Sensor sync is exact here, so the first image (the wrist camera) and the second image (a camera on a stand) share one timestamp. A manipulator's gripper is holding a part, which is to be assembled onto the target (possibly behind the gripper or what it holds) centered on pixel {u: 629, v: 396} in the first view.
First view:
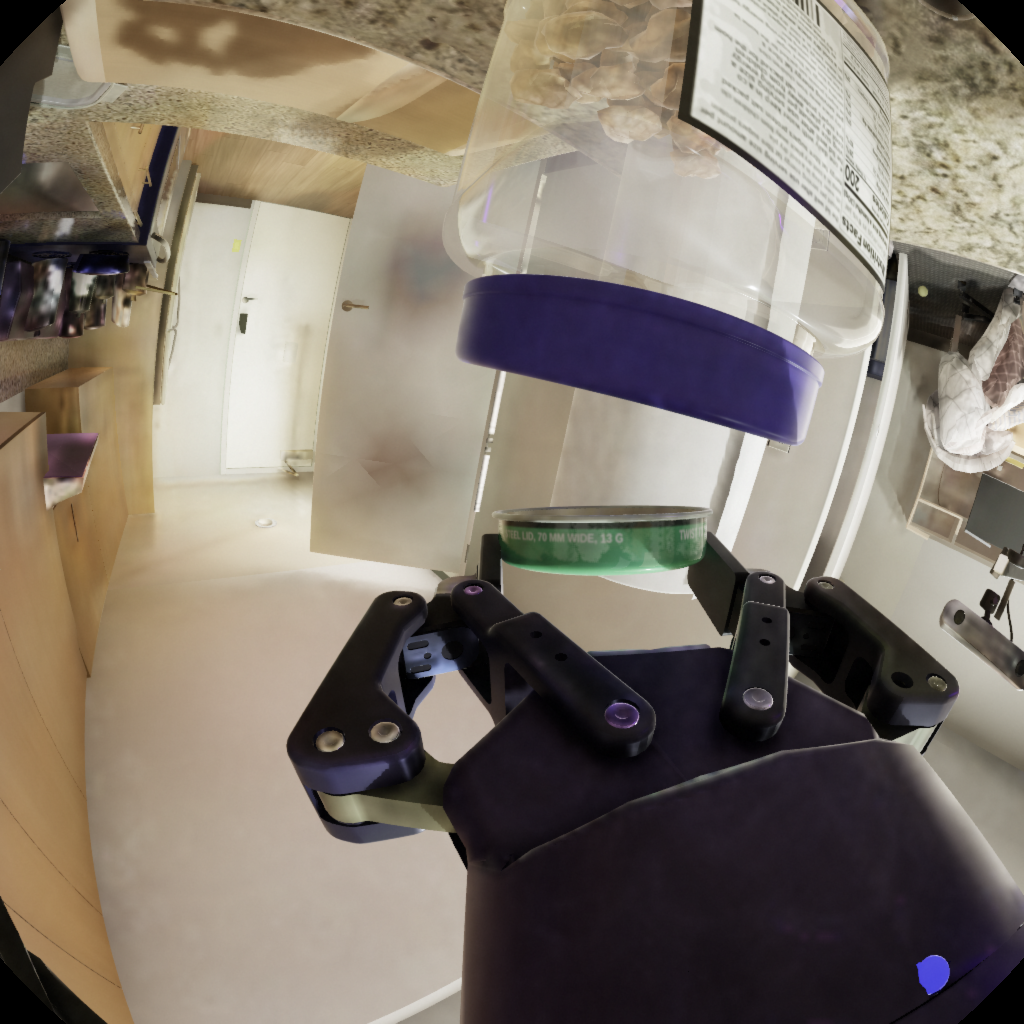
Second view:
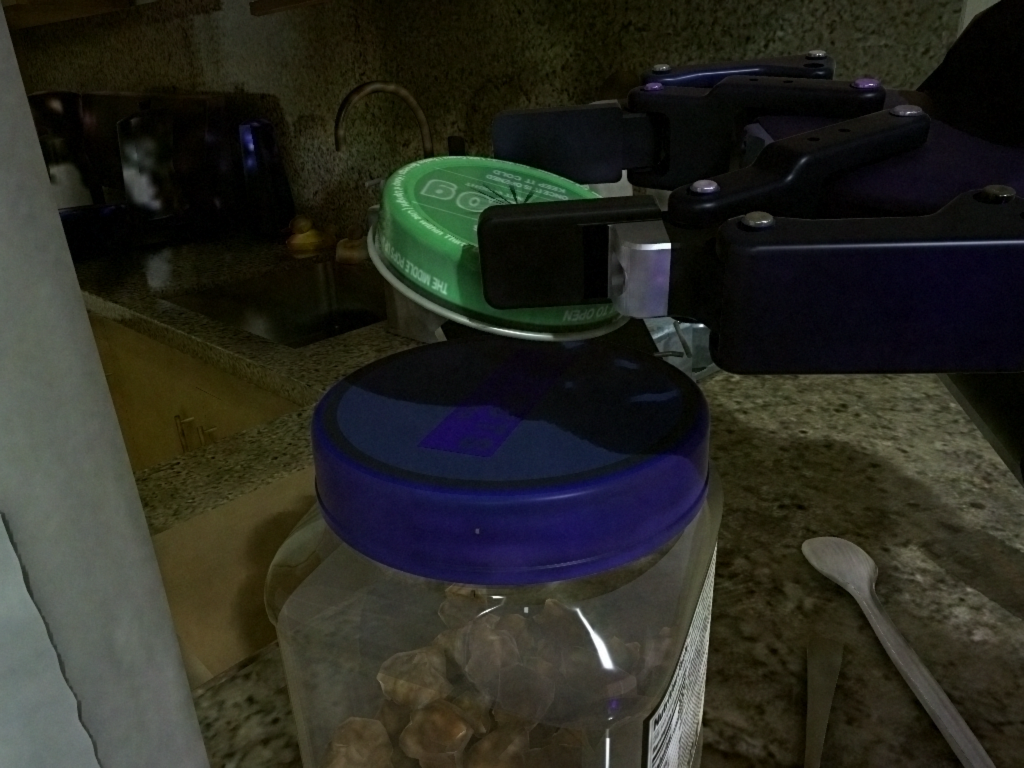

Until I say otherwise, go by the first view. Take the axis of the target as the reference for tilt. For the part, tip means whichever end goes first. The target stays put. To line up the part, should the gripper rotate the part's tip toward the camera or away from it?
Rotate the tip 13° toward the camera.
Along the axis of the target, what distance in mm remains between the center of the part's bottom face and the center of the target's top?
38.8 mm
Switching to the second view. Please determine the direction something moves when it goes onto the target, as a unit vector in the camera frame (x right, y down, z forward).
[0.04, 0.92, 0.39]
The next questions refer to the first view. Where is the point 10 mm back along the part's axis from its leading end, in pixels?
(602, 538)
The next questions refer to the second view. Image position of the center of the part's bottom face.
(505, 264)
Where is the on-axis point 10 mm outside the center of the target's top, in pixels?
(507, 362)
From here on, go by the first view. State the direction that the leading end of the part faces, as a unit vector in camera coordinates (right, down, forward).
[-0.02, -1.00, -0.04]
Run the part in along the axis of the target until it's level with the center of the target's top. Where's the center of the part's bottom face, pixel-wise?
(630, 396)
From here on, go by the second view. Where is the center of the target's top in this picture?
(509, 394)
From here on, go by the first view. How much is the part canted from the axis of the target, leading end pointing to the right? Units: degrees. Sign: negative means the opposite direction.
-16
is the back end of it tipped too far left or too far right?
right
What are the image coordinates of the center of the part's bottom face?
(602, 509)
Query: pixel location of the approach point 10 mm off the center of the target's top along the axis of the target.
(622, 426)
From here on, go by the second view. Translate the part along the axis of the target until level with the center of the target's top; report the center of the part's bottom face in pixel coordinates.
(510, 394)
